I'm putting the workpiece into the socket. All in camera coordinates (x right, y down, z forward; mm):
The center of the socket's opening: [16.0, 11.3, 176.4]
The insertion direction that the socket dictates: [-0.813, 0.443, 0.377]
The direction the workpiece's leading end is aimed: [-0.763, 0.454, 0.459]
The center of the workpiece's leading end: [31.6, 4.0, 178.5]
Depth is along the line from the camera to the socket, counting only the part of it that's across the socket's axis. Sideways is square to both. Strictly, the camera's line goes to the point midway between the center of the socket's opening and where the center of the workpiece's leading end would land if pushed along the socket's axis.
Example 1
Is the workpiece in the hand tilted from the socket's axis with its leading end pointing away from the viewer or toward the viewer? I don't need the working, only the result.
away
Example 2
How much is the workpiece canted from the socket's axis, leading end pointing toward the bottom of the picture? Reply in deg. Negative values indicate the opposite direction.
1
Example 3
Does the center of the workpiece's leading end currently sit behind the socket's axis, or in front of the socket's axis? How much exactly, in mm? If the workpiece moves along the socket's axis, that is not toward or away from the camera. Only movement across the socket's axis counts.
behind, 8.5 mm
